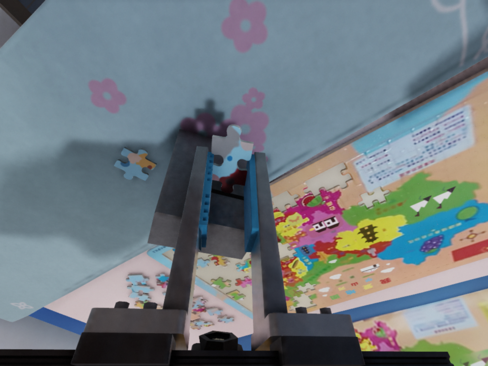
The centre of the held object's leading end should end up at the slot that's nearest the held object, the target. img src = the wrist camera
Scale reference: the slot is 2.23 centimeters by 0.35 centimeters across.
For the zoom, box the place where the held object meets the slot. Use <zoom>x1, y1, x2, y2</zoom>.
<zoom>180, 130, 300, 250</zoom>
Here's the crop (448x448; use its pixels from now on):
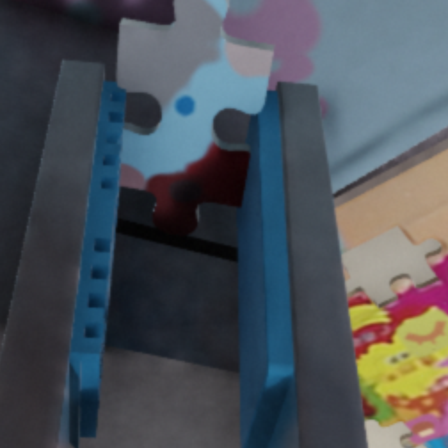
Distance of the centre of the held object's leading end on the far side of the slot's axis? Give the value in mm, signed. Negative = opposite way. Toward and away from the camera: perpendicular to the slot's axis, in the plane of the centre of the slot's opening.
-2.3
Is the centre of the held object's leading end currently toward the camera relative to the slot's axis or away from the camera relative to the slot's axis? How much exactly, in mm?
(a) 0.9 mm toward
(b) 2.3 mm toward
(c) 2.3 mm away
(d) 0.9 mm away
b
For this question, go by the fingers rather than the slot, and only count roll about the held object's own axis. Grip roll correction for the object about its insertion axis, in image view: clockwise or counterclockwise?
counterclockwise
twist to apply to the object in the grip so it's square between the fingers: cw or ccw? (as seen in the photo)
ccw
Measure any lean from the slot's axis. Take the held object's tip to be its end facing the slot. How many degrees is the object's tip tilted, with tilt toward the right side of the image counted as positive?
14°
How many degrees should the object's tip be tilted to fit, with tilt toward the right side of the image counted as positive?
-14°
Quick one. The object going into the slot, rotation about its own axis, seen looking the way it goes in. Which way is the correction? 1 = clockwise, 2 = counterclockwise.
2
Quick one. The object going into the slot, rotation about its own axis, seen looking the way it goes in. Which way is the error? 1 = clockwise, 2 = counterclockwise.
1
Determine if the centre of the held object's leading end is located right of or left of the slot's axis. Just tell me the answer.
Left
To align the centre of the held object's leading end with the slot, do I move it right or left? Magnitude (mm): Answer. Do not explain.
Right, 1.1 mm
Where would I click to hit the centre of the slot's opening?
[177, 240]
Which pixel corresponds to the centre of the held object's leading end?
[173, 231]
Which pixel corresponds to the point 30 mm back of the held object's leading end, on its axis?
[194, 62]
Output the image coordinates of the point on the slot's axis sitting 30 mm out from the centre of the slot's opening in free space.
[247, 90]
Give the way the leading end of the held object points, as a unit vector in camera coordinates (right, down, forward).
[-0.13, 0.79, 0.60]
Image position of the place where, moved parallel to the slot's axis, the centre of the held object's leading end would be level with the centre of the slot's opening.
[167, 245]
